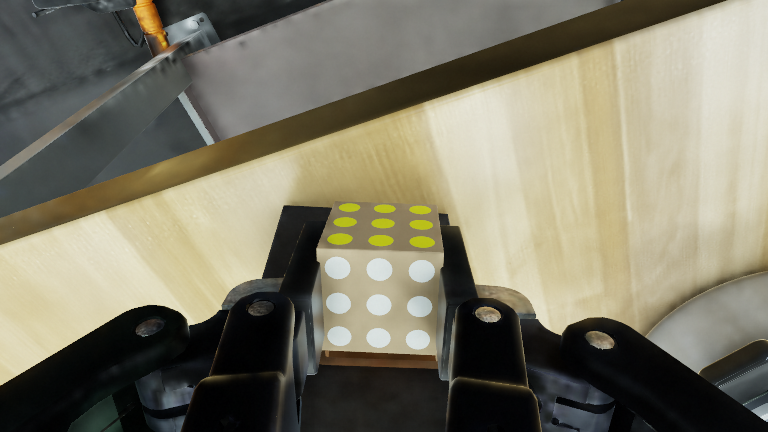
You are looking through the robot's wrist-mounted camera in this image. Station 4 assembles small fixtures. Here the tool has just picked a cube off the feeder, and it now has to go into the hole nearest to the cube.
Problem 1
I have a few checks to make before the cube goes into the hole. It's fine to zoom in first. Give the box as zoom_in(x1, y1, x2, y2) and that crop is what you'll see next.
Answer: zoom_in(180, 102, 510, 432)
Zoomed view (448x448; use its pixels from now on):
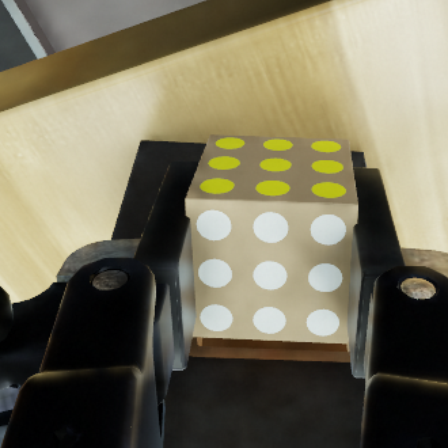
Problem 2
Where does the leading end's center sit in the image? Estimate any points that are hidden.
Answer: (273,294)
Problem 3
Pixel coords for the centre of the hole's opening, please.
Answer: (280,286)
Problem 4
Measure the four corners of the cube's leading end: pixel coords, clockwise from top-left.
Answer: (212,253), (341,258), (348,345), (190,338)
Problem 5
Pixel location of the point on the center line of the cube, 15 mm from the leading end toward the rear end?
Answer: (274,231)
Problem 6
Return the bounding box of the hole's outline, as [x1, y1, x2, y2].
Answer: [196, 232, 367, 352]
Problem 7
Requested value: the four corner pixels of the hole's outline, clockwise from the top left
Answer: (208,232), (348,238), (367,352), (196,346)
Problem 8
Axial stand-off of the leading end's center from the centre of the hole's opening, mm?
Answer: 6.2 mm
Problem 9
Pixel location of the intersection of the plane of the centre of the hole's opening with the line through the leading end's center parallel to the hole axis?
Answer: (271,315)
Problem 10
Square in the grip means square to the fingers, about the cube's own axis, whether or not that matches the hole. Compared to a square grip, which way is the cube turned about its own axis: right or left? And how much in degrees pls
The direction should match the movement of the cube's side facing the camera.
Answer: 1° left
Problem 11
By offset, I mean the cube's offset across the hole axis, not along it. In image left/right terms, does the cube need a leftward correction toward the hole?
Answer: No
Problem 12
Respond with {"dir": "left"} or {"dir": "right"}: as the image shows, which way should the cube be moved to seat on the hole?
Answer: {"dir": "right"}
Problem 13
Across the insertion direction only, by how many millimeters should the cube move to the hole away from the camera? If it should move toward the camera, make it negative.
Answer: +8.5 mm
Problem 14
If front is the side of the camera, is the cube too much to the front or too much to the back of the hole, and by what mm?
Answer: Too much to the front, 8.5 mm.
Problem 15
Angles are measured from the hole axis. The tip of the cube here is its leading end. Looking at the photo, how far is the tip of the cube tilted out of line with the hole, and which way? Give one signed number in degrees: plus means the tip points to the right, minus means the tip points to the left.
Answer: 4°
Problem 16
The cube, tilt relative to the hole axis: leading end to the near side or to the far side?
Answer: Near side
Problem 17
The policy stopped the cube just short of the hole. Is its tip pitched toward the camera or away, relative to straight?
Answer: Its tip is pitched toward the camera.
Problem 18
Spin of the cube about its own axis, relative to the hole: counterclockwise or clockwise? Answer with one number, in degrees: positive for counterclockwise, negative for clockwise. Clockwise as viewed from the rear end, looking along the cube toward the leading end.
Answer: -4
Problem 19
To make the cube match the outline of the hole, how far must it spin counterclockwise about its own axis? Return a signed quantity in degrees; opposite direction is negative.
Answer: +4
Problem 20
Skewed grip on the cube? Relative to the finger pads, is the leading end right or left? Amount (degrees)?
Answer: 0°
